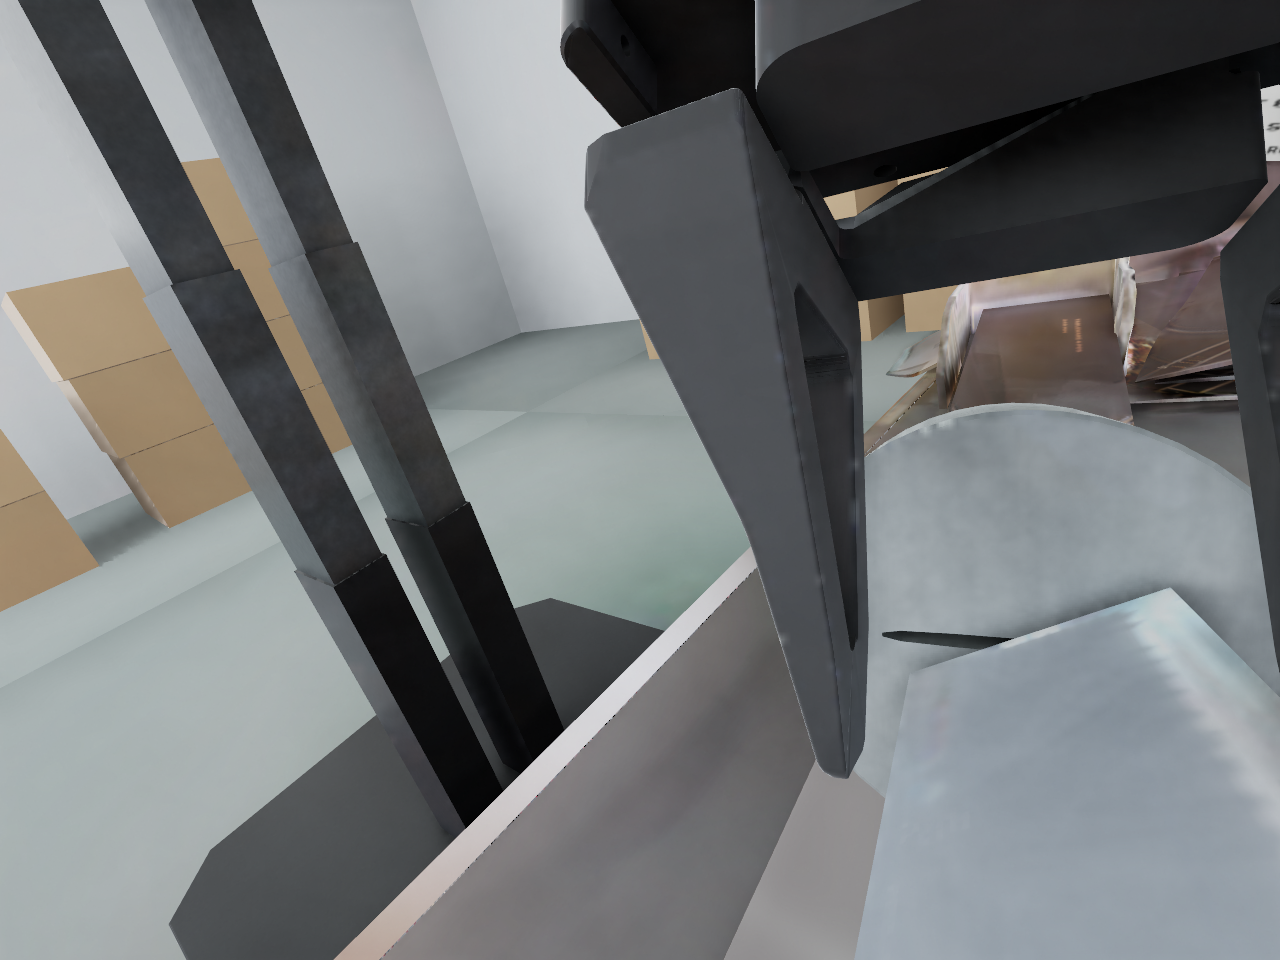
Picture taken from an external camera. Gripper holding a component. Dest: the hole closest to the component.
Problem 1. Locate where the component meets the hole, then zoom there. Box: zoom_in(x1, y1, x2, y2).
zoom_in(650, 330, 1280, 960)
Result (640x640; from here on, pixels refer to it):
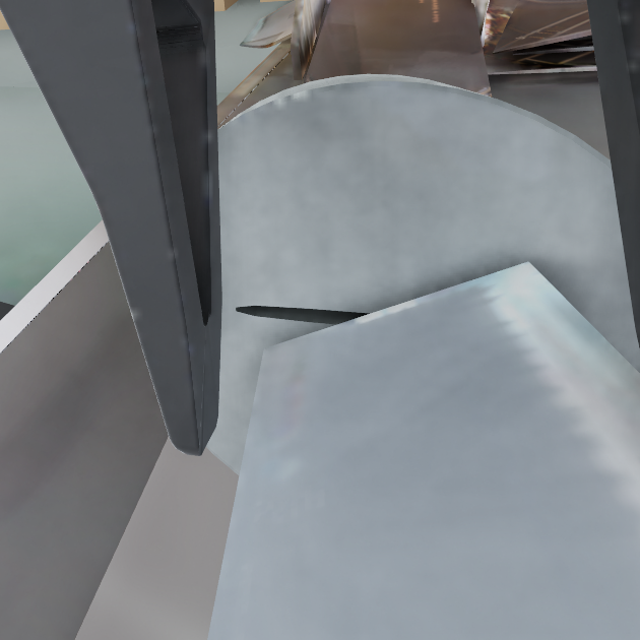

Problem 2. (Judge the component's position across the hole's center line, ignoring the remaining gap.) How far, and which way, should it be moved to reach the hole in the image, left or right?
3 mm left

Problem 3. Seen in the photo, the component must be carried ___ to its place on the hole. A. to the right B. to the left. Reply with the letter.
B

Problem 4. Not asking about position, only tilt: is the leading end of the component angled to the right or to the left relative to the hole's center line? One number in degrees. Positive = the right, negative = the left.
-1

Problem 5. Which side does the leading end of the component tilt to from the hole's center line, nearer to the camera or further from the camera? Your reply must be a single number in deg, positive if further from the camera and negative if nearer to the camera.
0

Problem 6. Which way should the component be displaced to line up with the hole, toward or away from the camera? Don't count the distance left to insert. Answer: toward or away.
away

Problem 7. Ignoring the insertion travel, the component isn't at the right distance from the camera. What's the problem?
It's too close to the camera.
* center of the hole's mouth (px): (366, 320)
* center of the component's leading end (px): (384, 310)
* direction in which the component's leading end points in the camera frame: [0.46, -0.14, 0.87]
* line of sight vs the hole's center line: 21°
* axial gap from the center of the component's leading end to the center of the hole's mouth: 3 mm
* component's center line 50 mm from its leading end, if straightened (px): (416, 460)
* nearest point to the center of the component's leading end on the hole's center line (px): (367, 326)
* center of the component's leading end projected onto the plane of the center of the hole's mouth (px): (383, 304)
